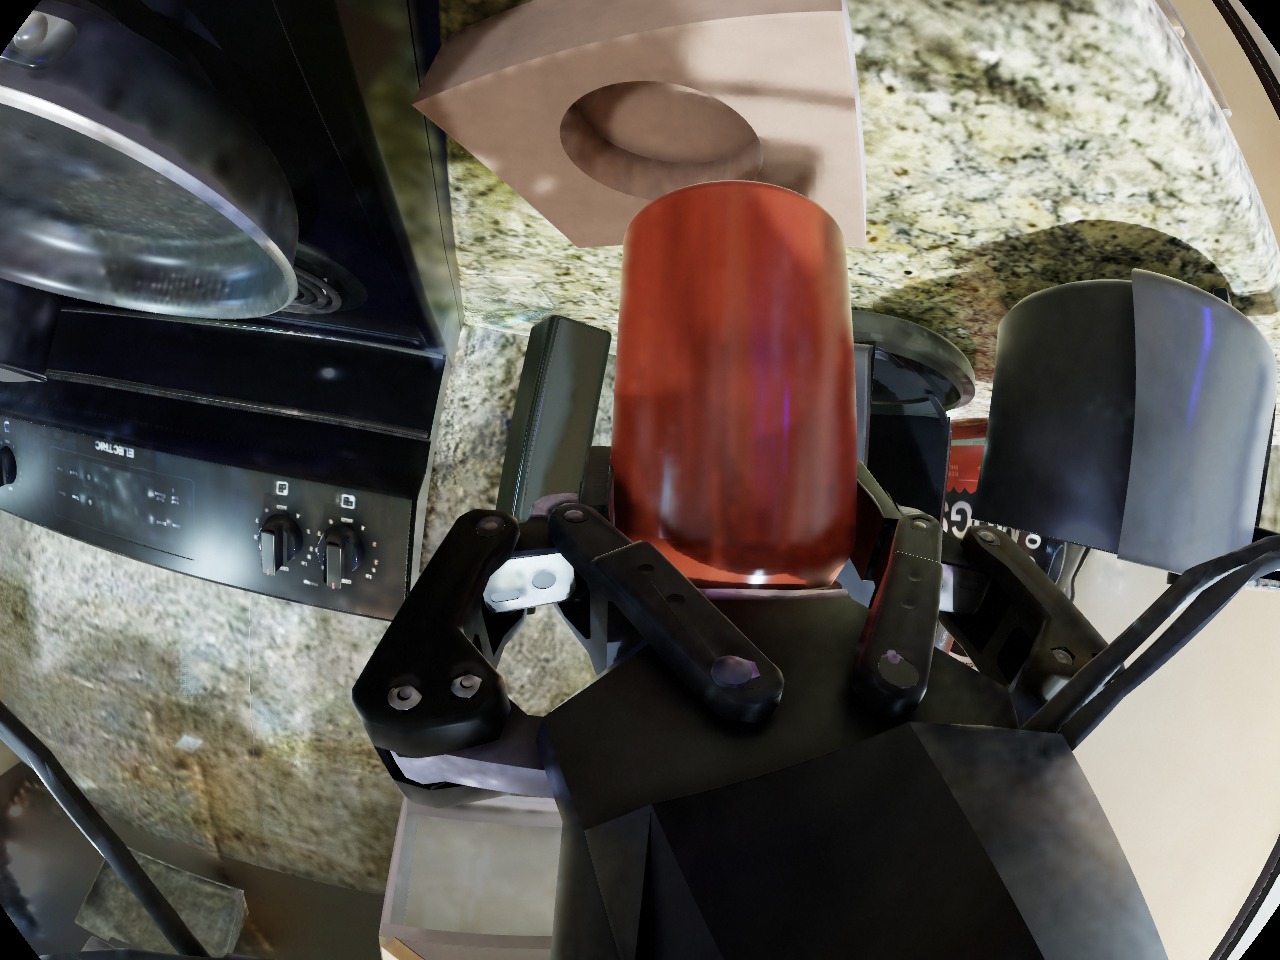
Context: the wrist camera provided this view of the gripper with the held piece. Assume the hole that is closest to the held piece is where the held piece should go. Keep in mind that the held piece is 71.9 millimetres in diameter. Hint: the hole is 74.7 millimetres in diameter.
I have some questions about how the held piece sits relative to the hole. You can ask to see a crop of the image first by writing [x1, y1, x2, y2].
[340, 0, 1060, 720]
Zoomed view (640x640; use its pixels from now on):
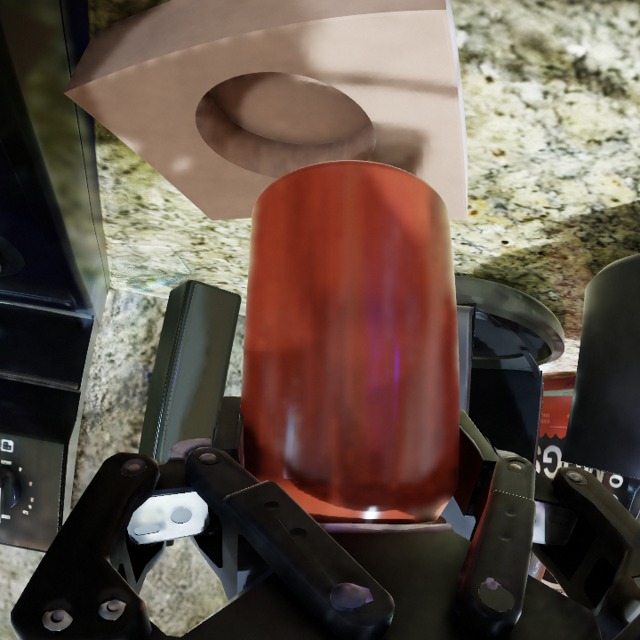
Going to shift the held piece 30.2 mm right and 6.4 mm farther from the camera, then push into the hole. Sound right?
No. That move goes the wrong way. Swing the held piece's tail end 7° left and 3° farther from the camera, pivoting on its leading end. Shift the held piece 30.2 mm left and 6.4 mm farther from the camera. Then guide it straight in.
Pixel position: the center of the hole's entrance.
[284, 133]
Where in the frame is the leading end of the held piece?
[350, 211]
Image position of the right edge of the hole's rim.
[374, 149]
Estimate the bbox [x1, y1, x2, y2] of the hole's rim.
[195, 72, 375, 180]
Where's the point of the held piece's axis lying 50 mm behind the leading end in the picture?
[351, 339]
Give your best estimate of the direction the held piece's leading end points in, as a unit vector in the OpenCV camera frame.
[0.04, -1.00, 0.08]
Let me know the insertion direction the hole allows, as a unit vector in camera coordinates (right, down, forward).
[0.17, -0.98, 0.03]
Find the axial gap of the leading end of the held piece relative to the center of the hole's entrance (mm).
36.7 mm
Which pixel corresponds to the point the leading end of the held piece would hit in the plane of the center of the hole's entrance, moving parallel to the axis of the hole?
[359, 137]
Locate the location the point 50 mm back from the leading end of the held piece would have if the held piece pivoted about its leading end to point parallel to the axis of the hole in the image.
[332, 339]
